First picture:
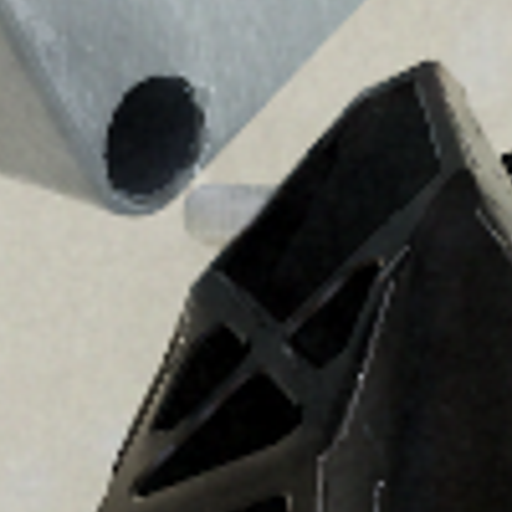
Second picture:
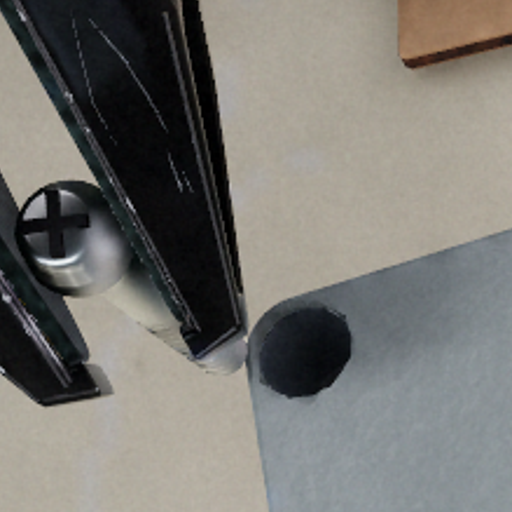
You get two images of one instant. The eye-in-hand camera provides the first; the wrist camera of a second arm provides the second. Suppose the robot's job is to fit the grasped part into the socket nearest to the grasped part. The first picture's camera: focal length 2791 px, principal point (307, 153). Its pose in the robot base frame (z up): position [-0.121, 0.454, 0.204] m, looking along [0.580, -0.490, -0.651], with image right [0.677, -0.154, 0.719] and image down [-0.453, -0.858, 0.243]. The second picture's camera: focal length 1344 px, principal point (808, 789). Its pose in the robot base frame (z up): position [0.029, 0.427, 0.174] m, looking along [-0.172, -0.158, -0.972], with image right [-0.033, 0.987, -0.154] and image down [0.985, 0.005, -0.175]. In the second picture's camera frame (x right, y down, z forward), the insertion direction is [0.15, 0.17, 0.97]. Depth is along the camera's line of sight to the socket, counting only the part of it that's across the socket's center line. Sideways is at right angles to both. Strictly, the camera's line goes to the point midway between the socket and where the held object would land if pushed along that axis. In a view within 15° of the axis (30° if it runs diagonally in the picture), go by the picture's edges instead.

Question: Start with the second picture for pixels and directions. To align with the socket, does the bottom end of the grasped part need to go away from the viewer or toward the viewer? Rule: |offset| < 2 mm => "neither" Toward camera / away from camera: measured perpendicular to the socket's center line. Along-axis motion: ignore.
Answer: Toward
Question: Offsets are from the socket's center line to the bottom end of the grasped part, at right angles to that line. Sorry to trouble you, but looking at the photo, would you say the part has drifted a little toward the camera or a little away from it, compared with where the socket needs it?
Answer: away
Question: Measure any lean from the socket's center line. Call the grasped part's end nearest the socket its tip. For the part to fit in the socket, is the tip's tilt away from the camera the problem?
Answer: Yes
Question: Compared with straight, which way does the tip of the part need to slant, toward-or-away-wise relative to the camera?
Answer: Toward the camera
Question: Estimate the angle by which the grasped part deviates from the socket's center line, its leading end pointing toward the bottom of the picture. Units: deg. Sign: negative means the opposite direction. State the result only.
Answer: -1
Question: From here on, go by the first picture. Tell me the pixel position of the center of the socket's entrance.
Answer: (154, 138)
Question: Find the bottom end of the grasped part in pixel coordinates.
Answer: (197, 213)
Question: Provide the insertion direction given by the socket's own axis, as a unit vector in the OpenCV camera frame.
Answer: [-0.72, -0.24, 0.65]
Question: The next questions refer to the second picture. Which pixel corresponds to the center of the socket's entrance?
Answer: (303, 349)
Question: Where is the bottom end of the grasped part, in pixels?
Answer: (225, 353)
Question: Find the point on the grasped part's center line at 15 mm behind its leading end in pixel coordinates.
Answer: (129, 280)
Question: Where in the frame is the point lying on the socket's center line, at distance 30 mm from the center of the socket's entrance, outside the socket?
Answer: (42, 101)
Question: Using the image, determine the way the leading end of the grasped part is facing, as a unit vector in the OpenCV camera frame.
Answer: [0.02, 0.02, 1.00]
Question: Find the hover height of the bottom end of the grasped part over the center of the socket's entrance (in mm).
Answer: 1.6
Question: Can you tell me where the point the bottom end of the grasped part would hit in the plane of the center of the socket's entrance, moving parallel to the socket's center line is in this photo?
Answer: (237, 363)
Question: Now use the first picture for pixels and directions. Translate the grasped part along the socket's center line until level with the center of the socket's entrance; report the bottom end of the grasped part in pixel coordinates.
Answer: (180, 206)
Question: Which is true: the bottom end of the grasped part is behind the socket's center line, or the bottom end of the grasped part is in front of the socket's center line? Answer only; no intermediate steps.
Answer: Behind
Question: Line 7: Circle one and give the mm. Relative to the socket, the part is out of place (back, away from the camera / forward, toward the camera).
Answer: Back, away from the camera, 4.6 mm
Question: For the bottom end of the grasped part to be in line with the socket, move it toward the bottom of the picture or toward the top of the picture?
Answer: Up
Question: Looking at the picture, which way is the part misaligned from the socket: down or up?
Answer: Down
